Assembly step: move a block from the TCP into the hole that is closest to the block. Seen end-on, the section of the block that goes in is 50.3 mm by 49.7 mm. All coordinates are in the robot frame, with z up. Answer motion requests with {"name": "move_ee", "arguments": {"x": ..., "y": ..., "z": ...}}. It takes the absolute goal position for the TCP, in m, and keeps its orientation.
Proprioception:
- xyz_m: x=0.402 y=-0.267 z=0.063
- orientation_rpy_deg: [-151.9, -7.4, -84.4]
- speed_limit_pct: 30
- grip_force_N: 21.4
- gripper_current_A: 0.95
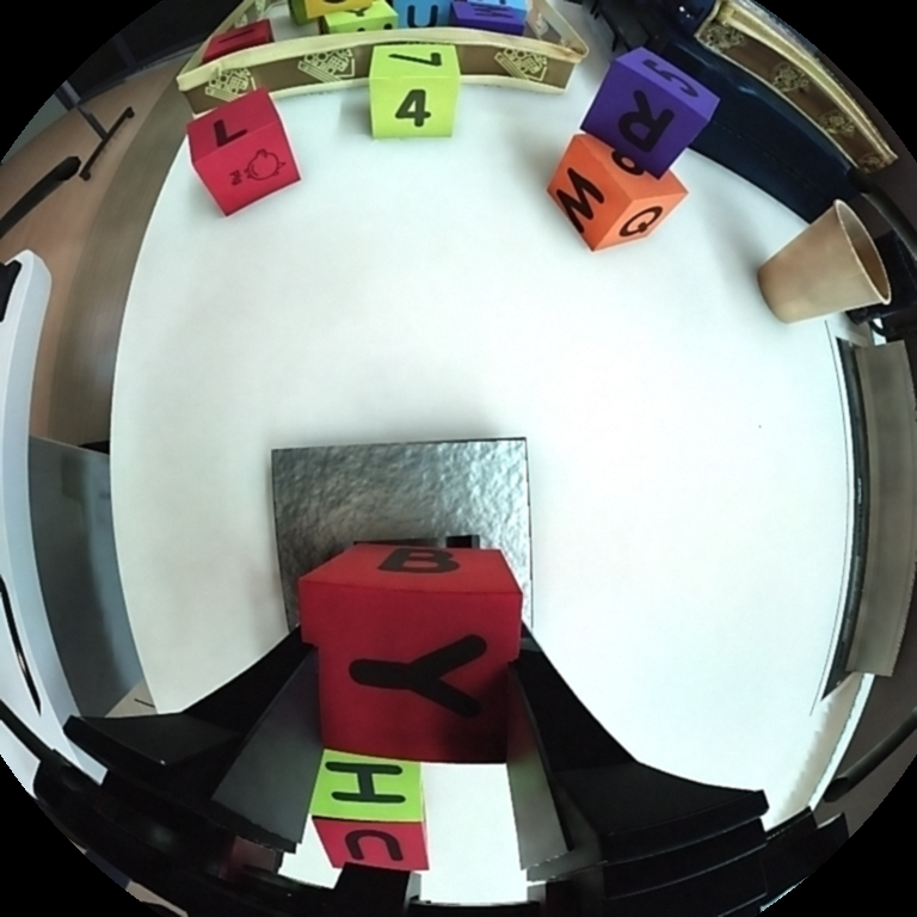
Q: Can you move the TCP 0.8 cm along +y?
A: {"name": "move_ee", "arguments": {"x": 0.402, "y": -0.259, "z": 0.063}}
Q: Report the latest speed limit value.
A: 30%
